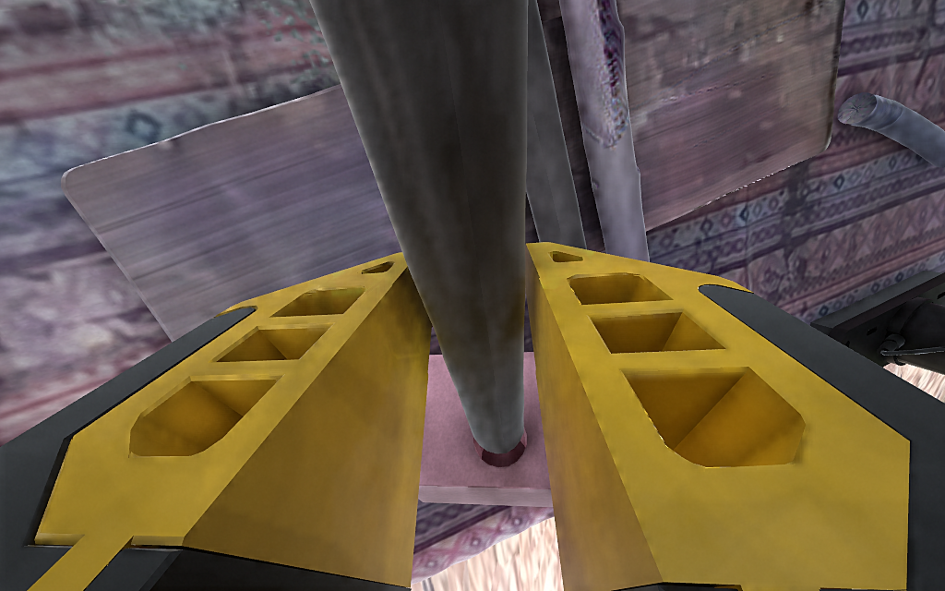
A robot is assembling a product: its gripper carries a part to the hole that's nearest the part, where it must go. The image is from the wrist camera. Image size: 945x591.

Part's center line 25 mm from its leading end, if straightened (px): (491, 400)
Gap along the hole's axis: 9.3 mm
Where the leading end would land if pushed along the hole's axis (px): (499, 433)
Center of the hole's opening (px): (499, 438)
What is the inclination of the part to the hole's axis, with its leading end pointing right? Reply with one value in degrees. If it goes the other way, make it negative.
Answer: -1
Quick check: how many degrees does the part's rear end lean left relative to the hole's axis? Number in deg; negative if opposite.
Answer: -1
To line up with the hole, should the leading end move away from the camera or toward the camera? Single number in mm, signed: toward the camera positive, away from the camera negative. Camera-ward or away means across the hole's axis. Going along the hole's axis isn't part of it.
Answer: 1.7
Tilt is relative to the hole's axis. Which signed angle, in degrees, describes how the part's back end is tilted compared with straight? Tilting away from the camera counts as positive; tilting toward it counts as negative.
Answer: -3°
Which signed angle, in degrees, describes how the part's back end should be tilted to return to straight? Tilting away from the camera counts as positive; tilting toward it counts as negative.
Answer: +3°
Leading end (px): (497, 426)
